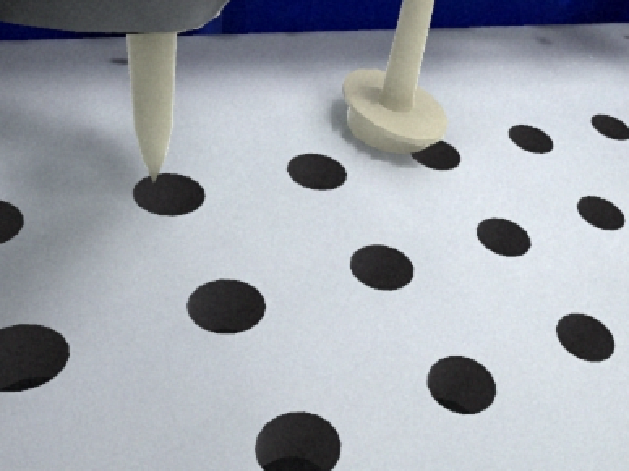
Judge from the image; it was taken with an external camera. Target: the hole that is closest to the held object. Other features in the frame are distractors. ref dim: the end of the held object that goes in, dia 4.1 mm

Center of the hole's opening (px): (169, 194)
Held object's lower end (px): (154, 183)
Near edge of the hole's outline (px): (170, 216)
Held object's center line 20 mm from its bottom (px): (152, 70)
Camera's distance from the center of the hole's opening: 12.6 cm
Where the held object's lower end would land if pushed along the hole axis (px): (154, 191)
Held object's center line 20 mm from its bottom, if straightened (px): (149, 69)
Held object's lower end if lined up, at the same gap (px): (169, 185)
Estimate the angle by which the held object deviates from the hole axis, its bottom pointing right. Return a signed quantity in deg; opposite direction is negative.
-1
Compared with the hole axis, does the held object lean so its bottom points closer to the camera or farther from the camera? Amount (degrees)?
Farther, 1°
